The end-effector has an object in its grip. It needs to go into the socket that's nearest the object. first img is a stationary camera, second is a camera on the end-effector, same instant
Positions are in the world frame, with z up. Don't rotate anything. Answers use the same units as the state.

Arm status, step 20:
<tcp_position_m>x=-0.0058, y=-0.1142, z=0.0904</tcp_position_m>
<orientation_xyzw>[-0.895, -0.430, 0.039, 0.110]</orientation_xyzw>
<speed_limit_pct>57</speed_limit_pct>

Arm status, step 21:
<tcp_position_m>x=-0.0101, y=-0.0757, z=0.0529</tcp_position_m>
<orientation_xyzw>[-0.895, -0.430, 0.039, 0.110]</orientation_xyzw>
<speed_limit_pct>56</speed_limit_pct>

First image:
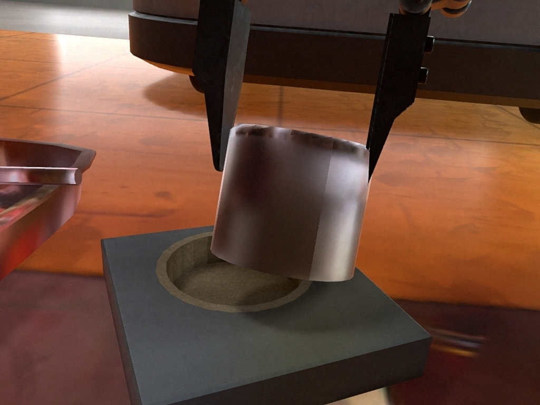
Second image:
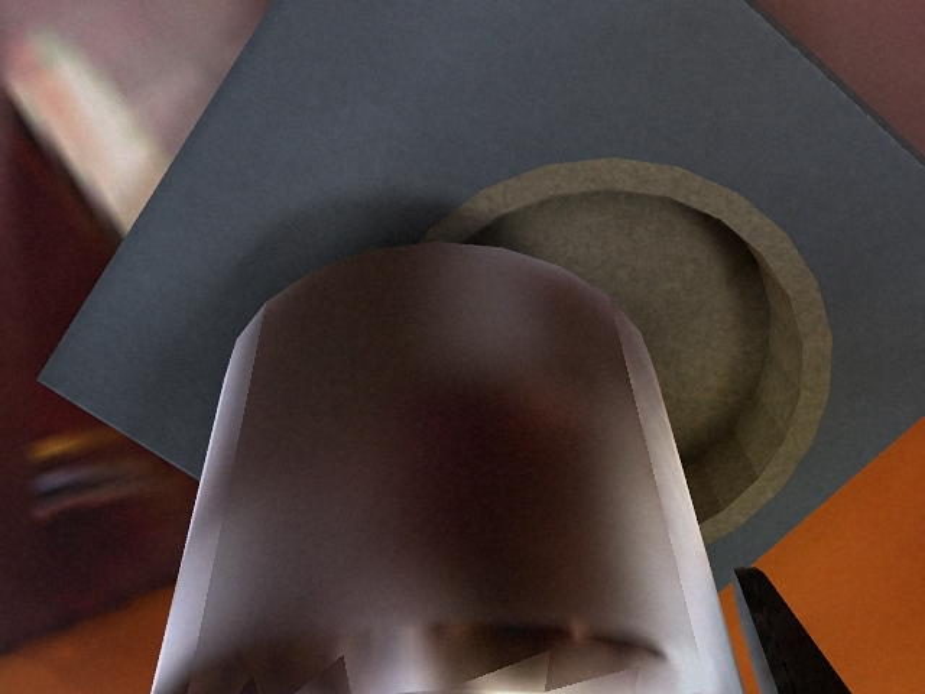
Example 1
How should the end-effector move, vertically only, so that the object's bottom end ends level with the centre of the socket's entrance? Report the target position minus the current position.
x=0.0000, y=0.0000, z=-0.0093
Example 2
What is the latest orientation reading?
[-0.895, -0.430, 0.039, 0.110]
